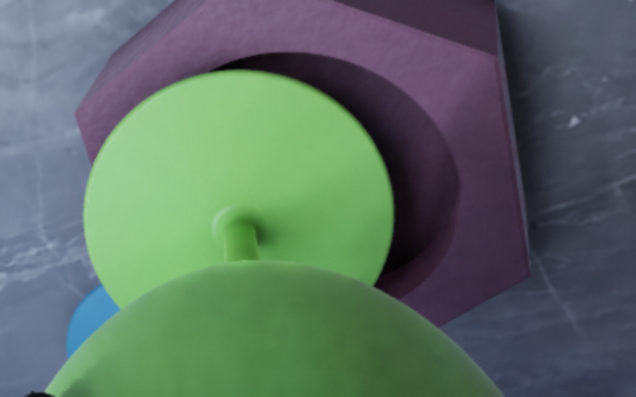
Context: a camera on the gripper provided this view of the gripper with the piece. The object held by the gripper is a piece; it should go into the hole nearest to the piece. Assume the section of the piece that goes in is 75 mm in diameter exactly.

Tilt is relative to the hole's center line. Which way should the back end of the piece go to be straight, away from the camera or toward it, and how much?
Away from the camera, 14 degrees.
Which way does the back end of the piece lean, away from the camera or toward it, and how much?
Toward the camera, 14 degrees.
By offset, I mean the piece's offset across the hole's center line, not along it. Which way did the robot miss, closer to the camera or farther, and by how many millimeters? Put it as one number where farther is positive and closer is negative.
+3.4 mm
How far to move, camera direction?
3.4 mm toward the camera.
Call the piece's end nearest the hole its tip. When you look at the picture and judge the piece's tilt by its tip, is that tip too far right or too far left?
The tip is too far left.
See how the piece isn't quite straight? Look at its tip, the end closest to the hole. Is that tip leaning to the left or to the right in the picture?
Left
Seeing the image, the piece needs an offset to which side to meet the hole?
The right
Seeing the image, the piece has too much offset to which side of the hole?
The left
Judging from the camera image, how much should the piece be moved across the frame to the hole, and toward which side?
12.5 mm toward the right
